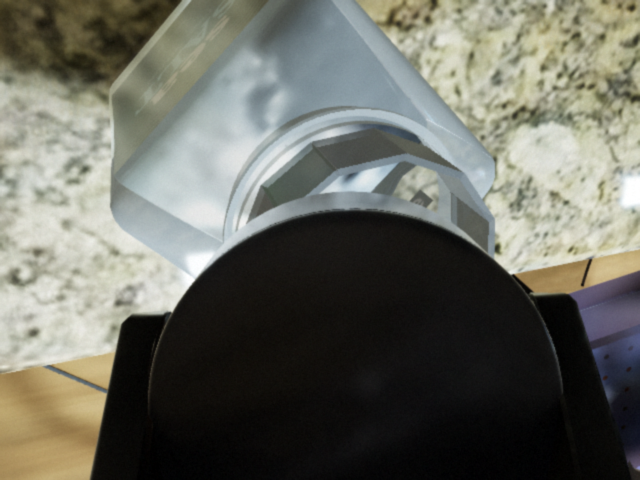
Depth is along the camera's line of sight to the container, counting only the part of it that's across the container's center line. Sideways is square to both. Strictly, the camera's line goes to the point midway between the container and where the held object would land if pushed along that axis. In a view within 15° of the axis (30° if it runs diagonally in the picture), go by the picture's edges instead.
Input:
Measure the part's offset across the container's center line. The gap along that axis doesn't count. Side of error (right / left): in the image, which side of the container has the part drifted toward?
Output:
Left

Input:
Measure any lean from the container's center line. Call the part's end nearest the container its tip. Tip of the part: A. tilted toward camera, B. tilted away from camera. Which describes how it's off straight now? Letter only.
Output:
B

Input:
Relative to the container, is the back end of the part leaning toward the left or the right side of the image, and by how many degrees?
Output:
Toward the left side, 7 degrees
